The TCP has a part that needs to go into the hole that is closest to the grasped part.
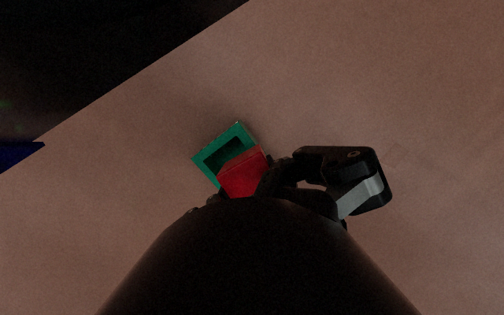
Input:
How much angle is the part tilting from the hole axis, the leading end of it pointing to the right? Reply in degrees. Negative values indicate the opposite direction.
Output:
1
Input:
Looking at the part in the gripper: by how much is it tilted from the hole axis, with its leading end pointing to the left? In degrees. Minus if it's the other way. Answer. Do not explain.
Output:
-1
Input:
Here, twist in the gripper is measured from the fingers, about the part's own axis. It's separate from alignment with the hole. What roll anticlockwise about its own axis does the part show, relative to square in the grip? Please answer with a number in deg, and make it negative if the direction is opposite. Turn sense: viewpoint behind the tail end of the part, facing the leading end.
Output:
0
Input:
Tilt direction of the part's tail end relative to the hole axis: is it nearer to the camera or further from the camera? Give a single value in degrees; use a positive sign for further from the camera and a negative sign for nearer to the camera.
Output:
-5
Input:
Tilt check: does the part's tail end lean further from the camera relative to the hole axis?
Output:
No
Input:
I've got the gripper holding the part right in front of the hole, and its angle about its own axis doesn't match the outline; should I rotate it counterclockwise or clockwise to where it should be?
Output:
Rotate it 6° counterclockwise.
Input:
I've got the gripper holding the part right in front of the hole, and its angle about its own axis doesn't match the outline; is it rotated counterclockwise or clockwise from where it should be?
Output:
It's rotated 6° clockwise from where it should be.
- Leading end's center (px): (251, 169)
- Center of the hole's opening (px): (232, 165)
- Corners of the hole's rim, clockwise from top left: (202, 161), (236, 135), (263, 169), (229, 191)
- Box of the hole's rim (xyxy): [202, 135, 263, 191]
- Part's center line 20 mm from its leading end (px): (251, 175)
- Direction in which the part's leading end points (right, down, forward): [0.01, -0.23, 0.97]
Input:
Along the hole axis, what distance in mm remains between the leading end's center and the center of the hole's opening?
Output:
Unclear from this far: roughly 1 to 21 mm. A closer look would settle it.
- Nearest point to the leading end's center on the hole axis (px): (232, 166)
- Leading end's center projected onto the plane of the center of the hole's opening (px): (251, 168)
